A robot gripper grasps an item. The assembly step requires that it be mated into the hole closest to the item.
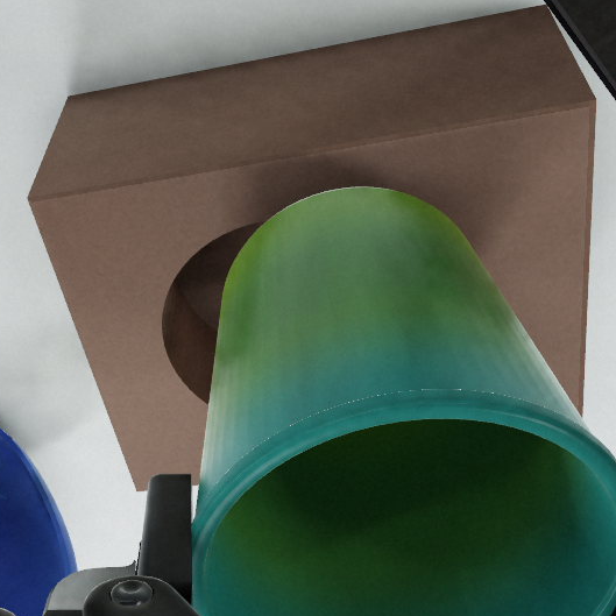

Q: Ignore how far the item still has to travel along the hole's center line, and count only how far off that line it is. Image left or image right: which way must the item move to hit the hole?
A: Image left
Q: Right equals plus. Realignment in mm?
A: -12.9 mm
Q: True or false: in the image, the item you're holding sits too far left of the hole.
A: False
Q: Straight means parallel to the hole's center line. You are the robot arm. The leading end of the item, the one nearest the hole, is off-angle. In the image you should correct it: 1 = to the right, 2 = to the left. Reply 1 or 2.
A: 1
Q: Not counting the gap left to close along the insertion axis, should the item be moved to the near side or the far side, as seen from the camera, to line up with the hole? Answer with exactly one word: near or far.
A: far
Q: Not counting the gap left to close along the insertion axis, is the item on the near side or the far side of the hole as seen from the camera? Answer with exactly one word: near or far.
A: near
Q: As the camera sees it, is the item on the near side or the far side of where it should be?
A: the near side
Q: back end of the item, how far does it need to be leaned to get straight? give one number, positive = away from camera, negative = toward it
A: +2°
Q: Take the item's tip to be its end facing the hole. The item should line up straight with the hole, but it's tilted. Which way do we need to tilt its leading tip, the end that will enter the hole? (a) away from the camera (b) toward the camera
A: b
